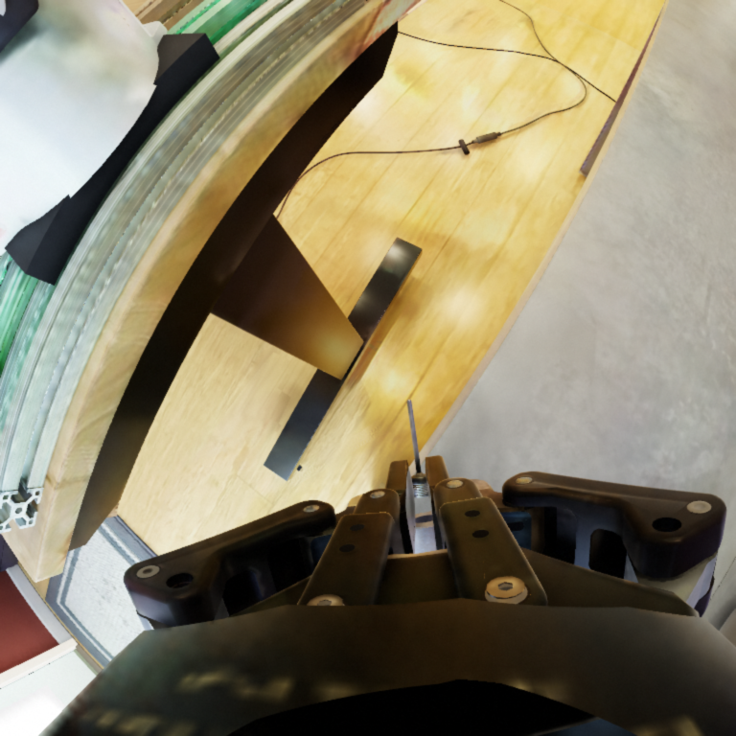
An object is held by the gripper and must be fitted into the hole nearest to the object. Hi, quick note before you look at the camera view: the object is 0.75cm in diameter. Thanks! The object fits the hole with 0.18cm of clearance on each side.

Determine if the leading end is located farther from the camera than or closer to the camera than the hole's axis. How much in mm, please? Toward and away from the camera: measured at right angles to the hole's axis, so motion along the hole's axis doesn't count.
5.4 mm closer
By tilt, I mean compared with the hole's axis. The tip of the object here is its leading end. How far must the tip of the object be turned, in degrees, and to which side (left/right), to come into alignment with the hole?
2 degrees, right
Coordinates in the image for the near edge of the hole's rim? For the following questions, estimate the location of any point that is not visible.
[426, 522]
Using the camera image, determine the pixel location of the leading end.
[421, 495]
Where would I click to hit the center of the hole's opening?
[425, 518]
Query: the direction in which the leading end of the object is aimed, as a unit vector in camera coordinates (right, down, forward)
[0.14, 0.98, -0.11]
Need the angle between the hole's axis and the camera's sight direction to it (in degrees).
75
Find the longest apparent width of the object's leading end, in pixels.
19
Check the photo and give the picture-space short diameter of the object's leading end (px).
5
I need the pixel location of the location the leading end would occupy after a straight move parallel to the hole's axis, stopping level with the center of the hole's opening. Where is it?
[426, 522]
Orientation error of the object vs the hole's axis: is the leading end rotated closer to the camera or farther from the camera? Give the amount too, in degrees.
3 deg farther
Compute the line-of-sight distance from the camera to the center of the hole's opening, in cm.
16.0 cm
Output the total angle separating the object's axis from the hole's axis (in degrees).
3
